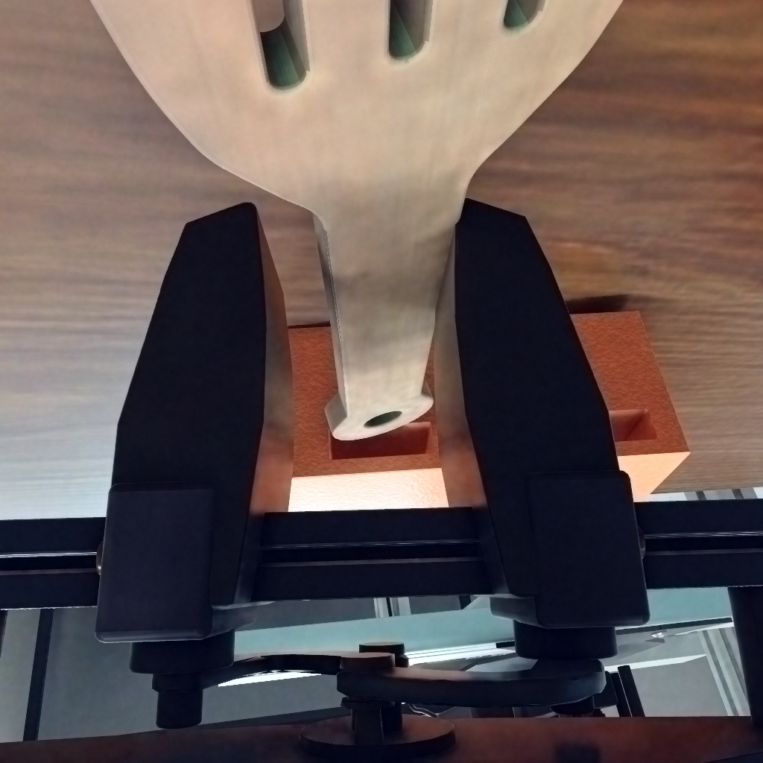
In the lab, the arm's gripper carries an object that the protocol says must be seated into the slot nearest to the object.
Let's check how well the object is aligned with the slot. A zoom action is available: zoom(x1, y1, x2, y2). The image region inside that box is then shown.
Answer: zoom(200, 170, 620, 590)
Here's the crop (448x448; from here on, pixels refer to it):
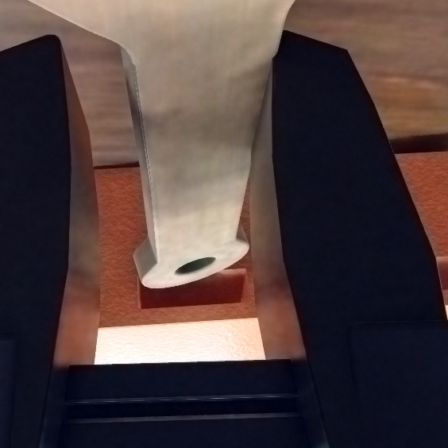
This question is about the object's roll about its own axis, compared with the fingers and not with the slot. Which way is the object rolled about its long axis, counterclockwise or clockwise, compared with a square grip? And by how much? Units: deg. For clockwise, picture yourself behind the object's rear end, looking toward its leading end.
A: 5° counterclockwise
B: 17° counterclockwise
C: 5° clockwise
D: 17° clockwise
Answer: B
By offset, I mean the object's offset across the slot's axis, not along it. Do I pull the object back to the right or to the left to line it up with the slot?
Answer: right
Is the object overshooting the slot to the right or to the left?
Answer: left
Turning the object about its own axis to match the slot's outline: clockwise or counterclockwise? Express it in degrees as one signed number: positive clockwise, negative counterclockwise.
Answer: 14
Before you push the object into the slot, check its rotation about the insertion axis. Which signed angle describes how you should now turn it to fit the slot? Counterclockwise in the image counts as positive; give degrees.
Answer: -14°
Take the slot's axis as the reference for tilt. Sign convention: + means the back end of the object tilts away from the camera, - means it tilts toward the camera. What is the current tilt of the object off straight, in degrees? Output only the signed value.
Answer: -12
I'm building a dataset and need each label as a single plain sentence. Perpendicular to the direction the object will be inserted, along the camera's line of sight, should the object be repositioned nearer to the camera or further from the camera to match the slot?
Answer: It should be repositioned nearer to the camera.
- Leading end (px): (190, 267)
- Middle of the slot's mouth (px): (193, 288)
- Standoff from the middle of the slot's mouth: 7 mm
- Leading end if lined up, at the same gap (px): (194, 274)
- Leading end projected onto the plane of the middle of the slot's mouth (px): (190, 282)
